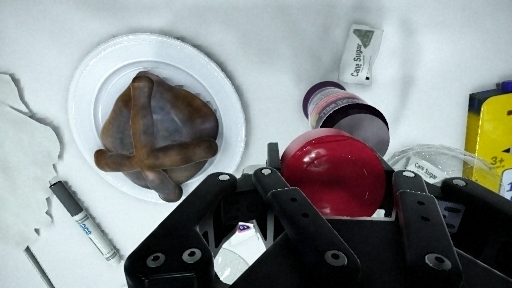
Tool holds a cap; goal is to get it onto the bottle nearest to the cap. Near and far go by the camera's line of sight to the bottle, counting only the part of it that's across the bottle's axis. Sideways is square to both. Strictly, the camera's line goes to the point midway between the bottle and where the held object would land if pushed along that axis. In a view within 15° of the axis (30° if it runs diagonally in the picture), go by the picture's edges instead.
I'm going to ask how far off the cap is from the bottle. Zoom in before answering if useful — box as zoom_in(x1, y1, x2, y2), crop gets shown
zoom_in(170, 50, 400, 280)
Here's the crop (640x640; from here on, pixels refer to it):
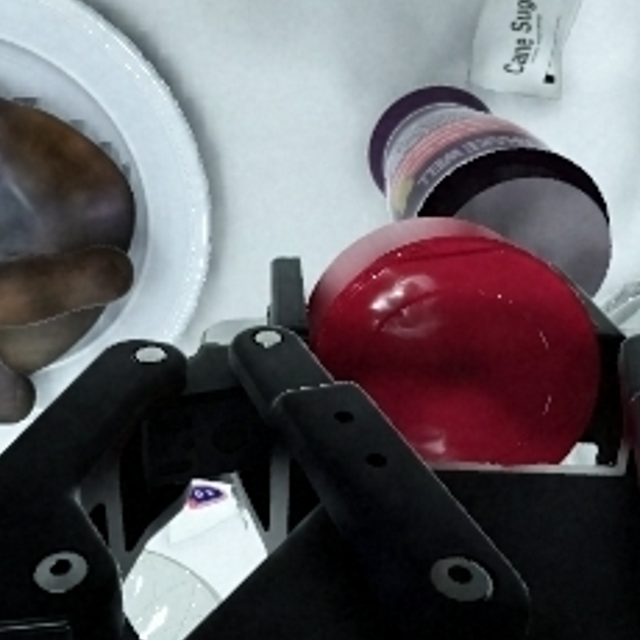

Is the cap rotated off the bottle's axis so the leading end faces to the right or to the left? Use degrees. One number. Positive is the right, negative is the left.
-6

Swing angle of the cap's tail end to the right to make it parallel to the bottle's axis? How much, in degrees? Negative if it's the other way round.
-6

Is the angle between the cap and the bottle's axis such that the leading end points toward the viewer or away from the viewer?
away

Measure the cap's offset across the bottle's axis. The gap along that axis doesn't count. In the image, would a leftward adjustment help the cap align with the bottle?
No

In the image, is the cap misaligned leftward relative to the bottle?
Yes

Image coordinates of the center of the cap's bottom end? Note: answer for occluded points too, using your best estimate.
(426,341)

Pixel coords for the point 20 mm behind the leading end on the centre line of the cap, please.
(451,378)

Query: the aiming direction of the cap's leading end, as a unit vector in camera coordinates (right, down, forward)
[0.03, -0.20, 0.98]

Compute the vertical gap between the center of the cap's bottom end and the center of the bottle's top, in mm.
38.9 mm

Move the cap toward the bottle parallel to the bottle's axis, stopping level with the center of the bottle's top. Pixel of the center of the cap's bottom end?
(395,264)
